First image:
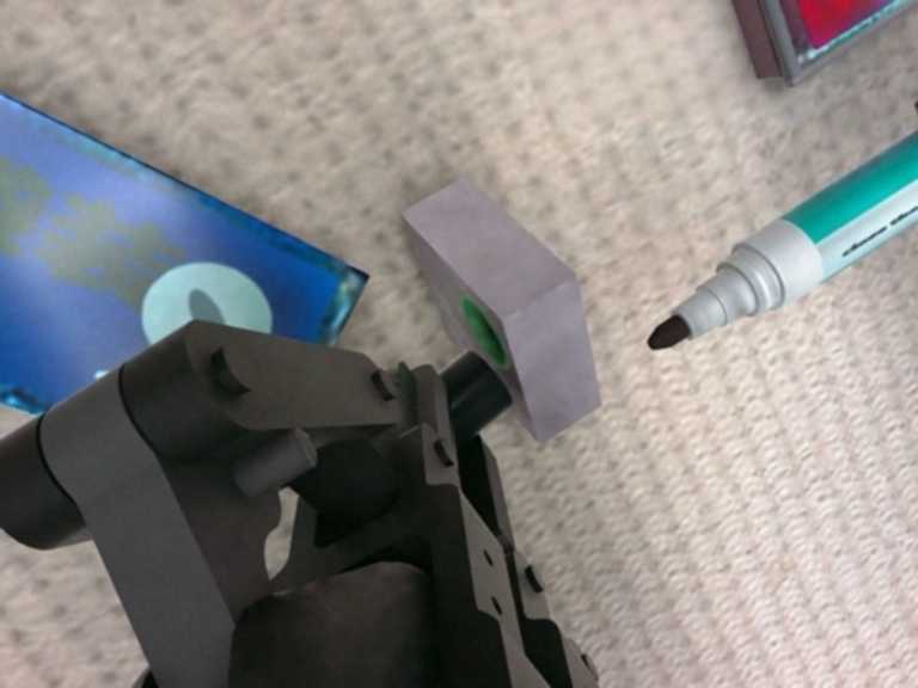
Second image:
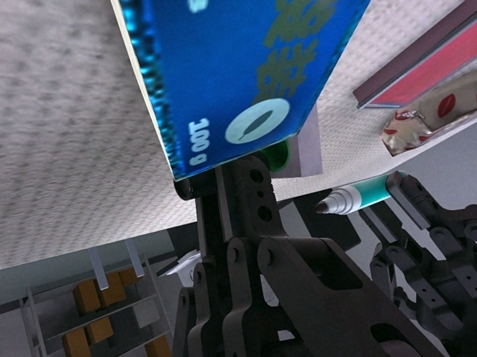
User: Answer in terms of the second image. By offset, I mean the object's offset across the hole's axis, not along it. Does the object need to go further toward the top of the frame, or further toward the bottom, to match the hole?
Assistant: Further toward the top
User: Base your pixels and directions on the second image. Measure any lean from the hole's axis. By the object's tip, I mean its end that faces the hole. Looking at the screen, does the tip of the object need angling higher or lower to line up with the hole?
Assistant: Lower
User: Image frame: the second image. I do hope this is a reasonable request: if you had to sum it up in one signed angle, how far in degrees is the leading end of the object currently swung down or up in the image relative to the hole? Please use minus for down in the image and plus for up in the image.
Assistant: +5°
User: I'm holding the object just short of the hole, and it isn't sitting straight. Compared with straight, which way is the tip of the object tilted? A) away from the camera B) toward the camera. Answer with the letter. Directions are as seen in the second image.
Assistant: B
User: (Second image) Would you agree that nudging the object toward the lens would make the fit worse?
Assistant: No
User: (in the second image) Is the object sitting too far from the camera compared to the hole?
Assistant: Yes
